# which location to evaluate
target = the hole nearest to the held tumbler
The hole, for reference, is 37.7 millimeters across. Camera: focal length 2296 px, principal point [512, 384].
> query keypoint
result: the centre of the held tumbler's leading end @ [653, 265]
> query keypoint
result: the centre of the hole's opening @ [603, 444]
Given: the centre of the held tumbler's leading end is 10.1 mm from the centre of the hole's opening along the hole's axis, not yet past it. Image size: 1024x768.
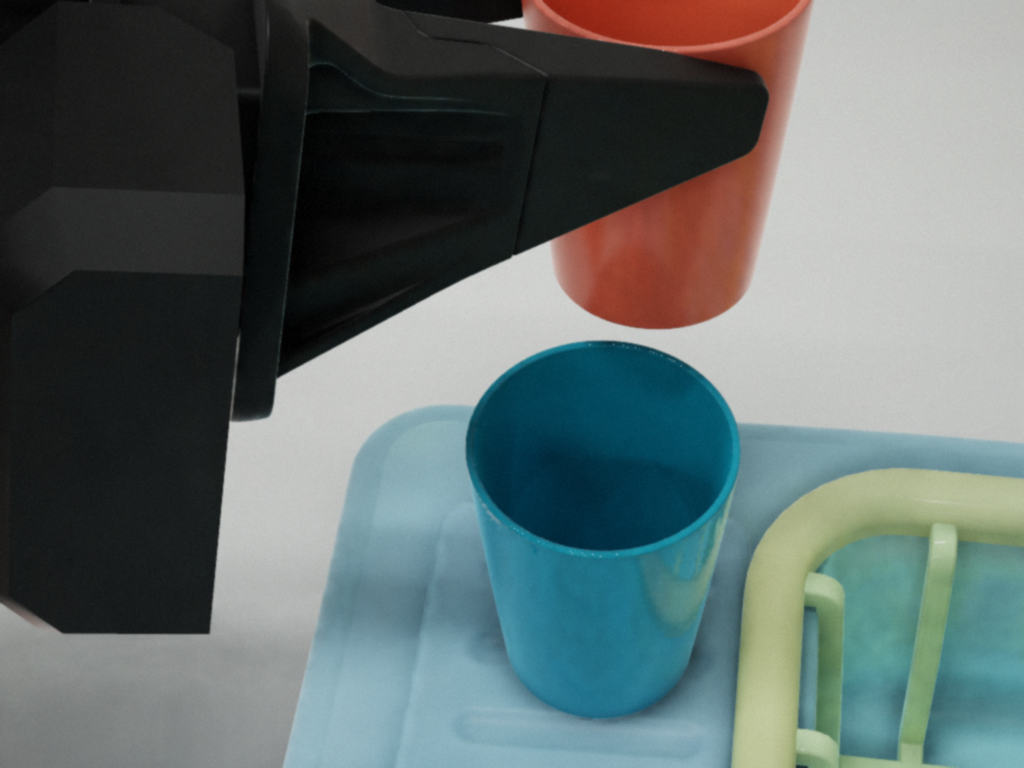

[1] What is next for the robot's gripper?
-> Tilt the held tumbler's top 8° nearer to the camera, pivoting on its bottom. Move the held tumbler 6.8 mm to the left and 26.8 mm nearer to the camera. Then push it straight in.
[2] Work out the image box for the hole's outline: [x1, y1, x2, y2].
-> [475, 346, 733, 549]
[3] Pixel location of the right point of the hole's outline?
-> [733, 448]
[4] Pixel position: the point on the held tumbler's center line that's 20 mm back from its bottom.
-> [658, 159]
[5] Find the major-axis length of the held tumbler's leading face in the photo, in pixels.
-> 203
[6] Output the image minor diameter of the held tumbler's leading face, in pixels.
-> 129
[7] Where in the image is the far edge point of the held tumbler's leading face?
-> [654, 202]
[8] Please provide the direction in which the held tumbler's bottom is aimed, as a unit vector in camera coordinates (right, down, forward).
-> [0.00, 0.74, 0.68]
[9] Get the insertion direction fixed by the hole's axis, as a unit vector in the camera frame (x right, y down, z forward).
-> [0.02, 0.64, 0.77]
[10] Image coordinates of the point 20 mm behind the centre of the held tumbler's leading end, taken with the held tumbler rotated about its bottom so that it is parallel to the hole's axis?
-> [656, 172]
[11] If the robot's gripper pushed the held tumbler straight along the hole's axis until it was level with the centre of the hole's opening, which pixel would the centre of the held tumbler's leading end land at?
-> [651, 309]
